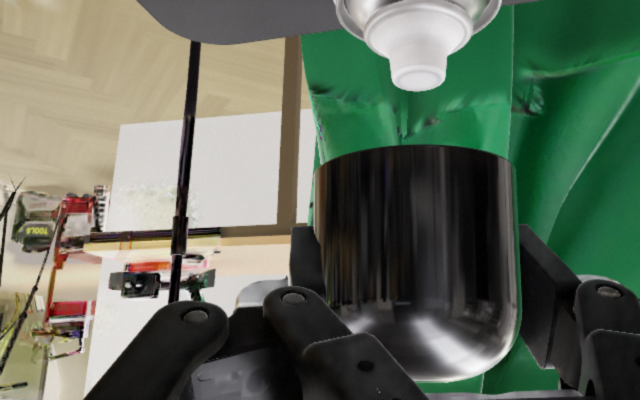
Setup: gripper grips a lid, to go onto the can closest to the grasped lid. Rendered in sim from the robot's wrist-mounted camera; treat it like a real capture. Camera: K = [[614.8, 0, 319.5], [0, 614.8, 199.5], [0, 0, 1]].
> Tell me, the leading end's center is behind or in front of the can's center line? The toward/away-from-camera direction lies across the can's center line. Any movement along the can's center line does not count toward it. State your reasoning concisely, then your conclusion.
Leading end at [412, 177], can at [418, 81]
Gap along the axis ≈ 31.6 mm
Pushed straight on, it lands at [410, 71]
Its miss has a component of 10.4 px toward the viewer
Scale that way ≈ 1.59 px/mm
Offset = 10.4 / 1.59 = 6.5 mm
Answer: In front

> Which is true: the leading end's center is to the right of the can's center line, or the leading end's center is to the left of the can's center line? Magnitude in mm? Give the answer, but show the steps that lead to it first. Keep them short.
Leading end at [412, 177], can at [418, 81]
Gap along the axis ≈ 31.6 mm
Pushed straight on, it lands at [410, 71]
Its miss has a component of 7.5 px to the left
Scale that way ≈ 3.51 px/mm
Offset = 7.5 / 3.51 = 2.1 mm
Answer: Left, 2.1 mm

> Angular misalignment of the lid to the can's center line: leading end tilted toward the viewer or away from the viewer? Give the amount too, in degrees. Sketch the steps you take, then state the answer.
If it were straight, the lid would be seen about 72° from end-on
It's seen about 73° from end-on
Its tail end leans 73 - 72 = 1° away from the viewer, so its leading end points toward the viewer
Answer: Toward, 1°

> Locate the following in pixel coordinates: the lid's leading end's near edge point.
[411, 144]

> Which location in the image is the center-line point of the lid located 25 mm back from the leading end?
[414, 269]

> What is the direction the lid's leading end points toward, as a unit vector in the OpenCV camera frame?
[0.02, -0.97, 0.25]
